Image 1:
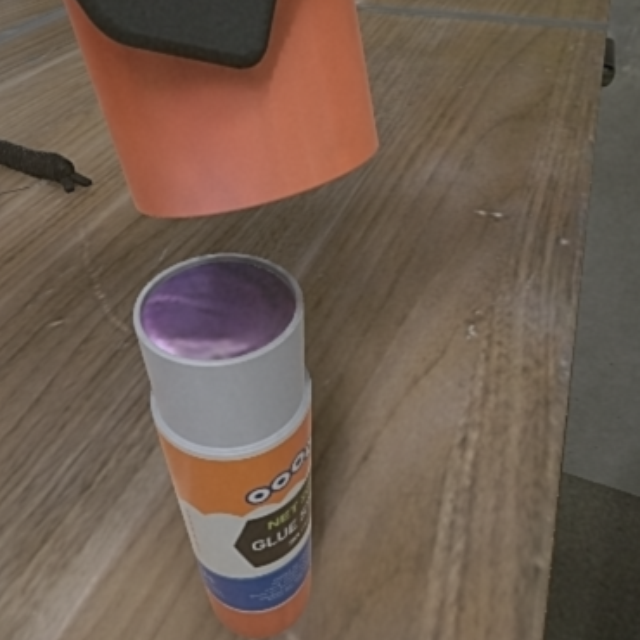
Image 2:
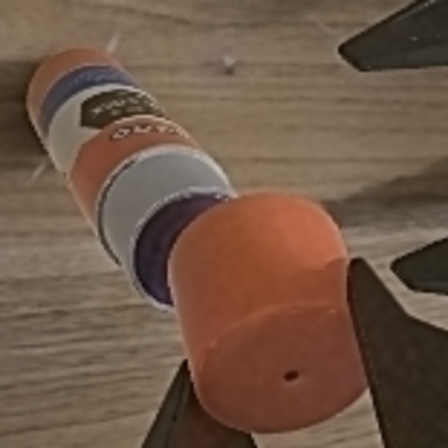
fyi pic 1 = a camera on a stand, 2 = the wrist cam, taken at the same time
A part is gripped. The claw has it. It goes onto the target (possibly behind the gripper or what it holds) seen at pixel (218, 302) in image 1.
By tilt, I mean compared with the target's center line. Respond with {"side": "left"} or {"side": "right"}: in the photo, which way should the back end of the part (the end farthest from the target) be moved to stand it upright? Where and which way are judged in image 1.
{"side": "right"}

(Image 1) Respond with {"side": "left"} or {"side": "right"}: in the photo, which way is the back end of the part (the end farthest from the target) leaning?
{"side": "left"}

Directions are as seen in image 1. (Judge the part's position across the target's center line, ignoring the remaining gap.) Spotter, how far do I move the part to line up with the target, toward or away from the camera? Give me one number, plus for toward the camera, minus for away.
-5.8 mm

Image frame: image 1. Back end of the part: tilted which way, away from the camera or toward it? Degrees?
Away from the camera, 15°

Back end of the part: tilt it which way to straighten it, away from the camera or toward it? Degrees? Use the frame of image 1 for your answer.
Toward the camera, 15°

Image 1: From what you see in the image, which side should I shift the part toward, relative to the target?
The left

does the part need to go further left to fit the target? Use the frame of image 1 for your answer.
yes

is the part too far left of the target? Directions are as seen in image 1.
no
